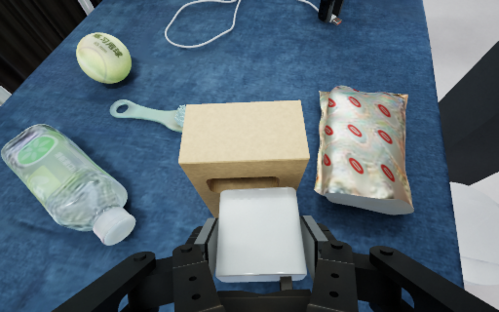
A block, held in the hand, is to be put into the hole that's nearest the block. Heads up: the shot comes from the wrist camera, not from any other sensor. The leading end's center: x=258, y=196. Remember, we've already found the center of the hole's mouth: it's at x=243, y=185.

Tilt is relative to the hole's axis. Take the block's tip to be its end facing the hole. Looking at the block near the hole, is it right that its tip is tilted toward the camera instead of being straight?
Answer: No
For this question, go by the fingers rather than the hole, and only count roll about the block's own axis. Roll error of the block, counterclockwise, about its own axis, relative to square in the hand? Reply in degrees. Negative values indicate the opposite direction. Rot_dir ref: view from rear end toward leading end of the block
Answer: +2
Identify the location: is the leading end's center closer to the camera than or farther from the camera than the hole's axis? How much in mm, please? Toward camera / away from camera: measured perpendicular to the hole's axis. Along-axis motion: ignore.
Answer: 2 mm closer
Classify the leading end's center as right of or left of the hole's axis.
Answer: right
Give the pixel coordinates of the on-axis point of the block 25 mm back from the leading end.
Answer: x=259, y=233
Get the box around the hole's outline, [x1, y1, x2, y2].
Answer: [204, 176, 280, 192]
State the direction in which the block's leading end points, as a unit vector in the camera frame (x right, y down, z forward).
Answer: [-0.02, -0.82, 0.57]
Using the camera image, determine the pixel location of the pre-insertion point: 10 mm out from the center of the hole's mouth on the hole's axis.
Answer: x=243, y=198
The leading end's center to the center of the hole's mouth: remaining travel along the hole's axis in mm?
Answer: 9 mm
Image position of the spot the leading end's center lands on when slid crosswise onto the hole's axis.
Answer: x=243, y=197
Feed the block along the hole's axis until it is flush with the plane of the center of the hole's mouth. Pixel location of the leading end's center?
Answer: x=257, y=183
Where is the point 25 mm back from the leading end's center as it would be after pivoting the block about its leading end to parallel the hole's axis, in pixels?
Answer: x=259, y=234
